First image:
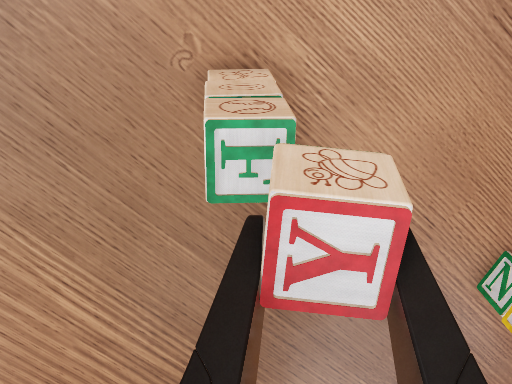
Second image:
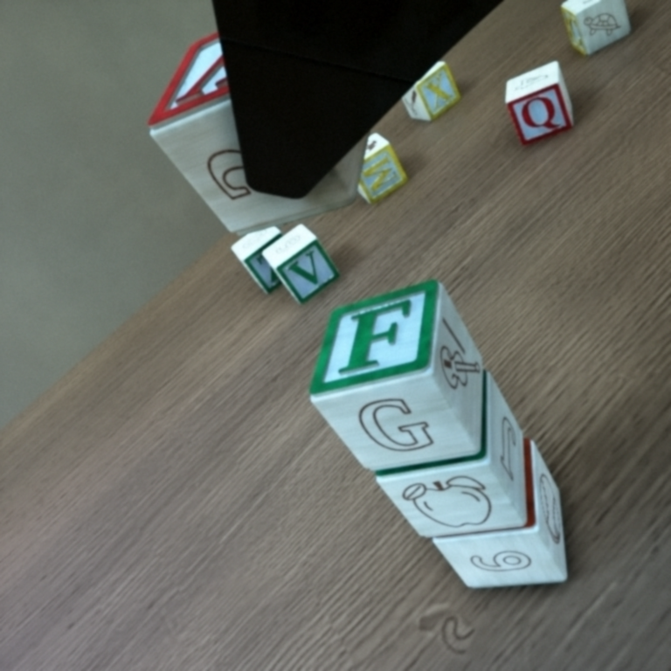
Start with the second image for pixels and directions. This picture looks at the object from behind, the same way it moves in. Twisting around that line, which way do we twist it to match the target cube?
Counterclockwise.

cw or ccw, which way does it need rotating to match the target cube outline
ccw

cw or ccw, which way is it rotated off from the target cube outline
cw

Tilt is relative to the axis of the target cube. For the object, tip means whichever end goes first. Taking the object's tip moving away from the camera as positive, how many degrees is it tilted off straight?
10°

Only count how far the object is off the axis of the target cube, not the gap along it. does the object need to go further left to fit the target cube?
yes

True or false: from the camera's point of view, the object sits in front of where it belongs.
False

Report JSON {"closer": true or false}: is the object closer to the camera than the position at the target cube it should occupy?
{"closer": false}
